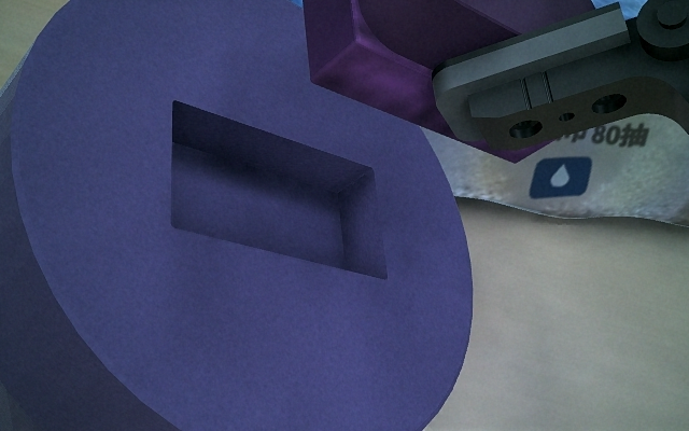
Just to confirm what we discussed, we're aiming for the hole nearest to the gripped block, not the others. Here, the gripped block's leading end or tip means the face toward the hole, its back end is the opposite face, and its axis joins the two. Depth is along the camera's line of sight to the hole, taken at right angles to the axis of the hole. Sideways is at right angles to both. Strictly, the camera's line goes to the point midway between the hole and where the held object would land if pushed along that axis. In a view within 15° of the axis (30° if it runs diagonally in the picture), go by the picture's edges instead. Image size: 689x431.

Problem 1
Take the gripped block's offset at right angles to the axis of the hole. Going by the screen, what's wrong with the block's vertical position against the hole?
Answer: It's high
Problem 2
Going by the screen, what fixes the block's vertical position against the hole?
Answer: Bring it lower
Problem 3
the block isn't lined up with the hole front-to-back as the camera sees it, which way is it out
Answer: back, away from the camera
